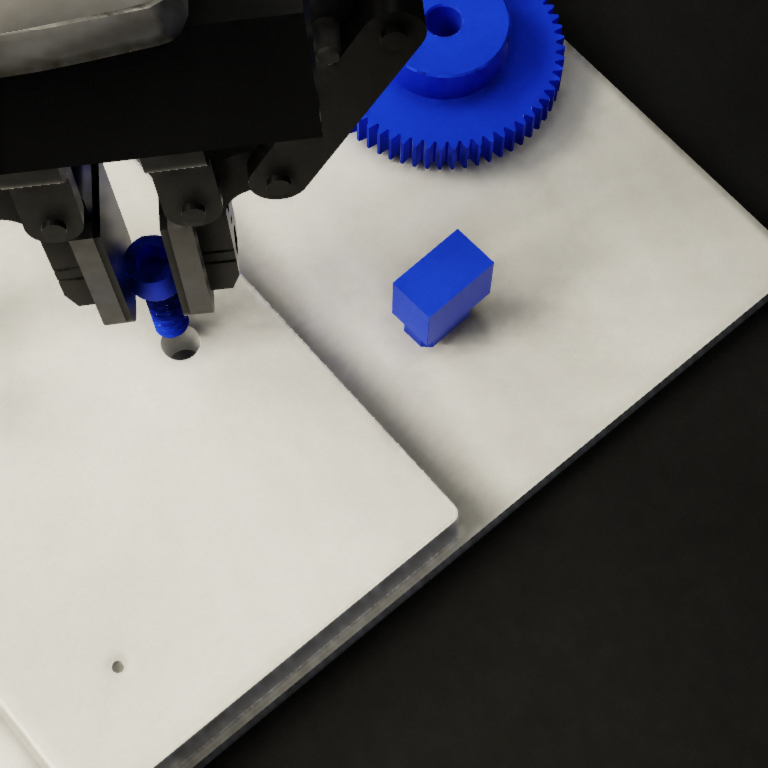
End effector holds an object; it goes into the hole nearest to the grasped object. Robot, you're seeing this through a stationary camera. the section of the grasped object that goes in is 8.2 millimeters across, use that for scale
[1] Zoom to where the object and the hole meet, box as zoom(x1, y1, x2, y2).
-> zoom(110, 240, 260, 390)
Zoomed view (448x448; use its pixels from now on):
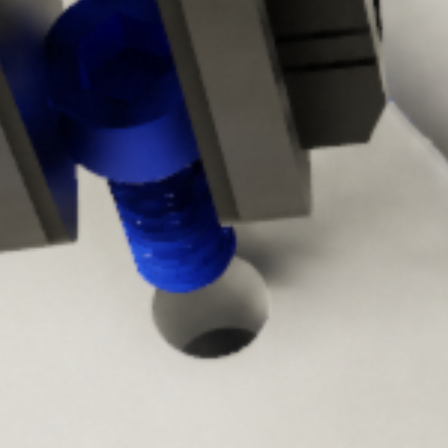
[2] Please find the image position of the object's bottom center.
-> [185, 248]
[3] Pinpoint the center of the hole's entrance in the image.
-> [211, 304]
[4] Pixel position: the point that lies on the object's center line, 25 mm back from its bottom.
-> [130, 79]
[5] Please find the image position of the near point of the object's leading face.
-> [194, 292]
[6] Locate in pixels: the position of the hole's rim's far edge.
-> [199, 254]
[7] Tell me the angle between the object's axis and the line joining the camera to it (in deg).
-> 32 degrees
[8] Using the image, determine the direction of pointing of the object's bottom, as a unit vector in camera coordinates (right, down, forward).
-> [0.06, 0.47, 0.88]
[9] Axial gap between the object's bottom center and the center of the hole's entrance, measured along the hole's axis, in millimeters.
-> 3.2 mm
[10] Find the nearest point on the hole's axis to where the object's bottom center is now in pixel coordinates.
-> [207, 287]
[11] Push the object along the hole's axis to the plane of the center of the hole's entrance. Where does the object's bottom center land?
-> [189, 265]
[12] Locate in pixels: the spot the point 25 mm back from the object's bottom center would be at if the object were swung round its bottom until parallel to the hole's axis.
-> [151, 101]
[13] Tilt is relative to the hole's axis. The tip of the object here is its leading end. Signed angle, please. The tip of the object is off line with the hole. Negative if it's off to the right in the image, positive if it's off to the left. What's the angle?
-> -3°
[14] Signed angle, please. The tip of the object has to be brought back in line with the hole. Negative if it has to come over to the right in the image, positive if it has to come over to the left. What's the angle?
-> 3°
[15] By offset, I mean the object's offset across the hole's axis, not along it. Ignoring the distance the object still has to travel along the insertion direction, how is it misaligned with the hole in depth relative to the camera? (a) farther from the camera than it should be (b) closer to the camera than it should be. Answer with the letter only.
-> a
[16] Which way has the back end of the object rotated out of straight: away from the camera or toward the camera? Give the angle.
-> Away from the camera, 5°
